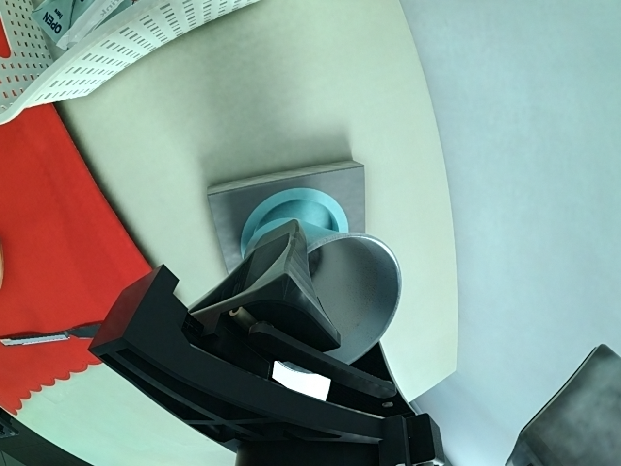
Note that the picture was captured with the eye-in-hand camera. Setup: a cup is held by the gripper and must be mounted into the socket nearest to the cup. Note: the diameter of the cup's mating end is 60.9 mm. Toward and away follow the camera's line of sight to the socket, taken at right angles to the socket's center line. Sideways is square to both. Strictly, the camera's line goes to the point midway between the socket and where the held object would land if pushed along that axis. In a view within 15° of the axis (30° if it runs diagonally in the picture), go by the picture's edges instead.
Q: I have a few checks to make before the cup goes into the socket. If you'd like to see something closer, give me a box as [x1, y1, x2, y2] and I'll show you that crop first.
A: [130, 170, 360, 400]
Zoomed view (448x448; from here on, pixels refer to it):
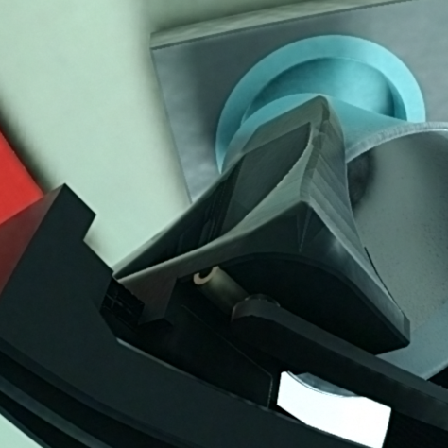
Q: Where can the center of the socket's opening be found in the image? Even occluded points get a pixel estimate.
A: (325, 141)
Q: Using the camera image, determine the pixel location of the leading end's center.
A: (298, 172)
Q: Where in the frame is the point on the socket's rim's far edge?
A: (357, 203)
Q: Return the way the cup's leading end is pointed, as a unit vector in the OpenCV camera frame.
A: [-0.43, -0.25, 0.87]
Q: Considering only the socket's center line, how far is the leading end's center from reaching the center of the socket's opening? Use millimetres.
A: 7 mm
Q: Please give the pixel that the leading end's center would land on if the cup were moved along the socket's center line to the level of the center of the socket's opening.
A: (294, 162)
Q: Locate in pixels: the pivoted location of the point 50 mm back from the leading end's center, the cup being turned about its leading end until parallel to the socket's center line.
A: (338, 256)
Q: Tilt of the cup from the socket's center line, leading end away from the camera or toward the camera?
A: away
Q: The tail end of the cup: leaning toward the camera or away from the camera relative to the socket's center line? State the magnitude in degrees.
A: toward, 5°
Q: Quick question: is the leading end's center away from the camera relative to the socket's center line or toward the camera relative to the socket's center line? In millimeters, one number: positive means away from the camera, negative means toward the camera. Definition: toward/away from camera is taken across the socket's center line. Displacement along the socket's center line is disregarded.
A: 2
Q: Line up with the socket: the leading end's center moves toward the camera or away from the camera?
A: toward
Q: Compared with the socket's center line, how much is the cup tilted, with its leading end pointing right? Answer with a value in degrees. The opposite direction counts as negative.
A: -11
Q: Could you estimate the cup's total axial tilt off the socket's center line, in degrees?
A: 12°
